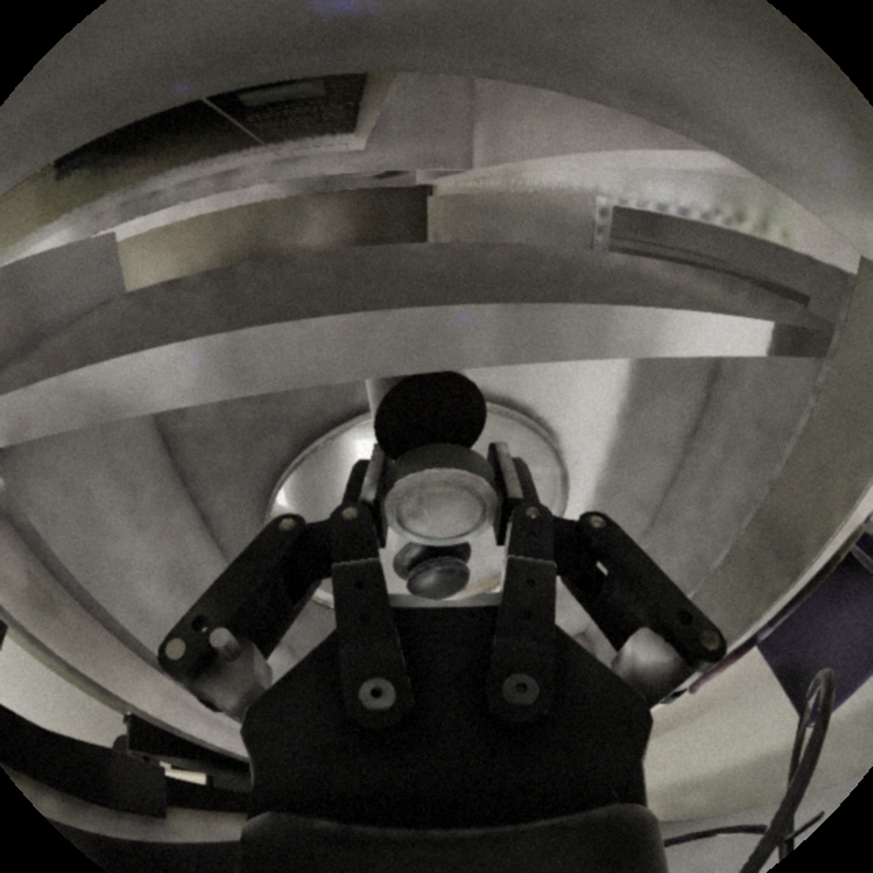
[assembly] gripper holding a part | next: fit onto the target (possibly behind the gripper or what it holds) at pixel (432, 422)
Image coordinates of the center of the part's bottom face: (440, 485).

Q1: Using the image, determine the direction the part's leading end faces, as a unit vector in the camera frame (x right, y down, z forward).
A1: [-0.02, -0.63, 0.78]

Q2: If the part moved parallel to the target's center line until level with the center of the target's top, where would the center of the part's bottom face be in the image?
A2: (435, 471)

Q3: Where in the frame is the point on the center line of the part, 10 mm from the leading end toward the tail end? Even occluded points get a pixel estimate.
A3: (441, 506)

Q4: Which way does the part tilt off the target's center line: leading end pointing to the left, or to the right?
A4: right

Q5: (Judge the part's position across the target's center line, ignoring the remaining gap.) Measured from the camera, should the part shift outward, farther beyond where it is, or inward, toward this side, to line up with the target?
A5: Inward

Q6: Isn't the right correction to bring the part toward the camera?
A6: Yes

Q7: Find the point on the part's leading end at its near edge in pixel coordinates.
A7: (424, 445)

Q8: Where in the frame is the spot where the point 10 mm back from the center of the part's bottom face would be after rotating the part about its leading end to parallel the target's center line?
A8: (447, 504)

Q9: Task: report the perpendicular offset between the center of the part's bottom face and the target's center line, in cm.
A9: 2.21 cm
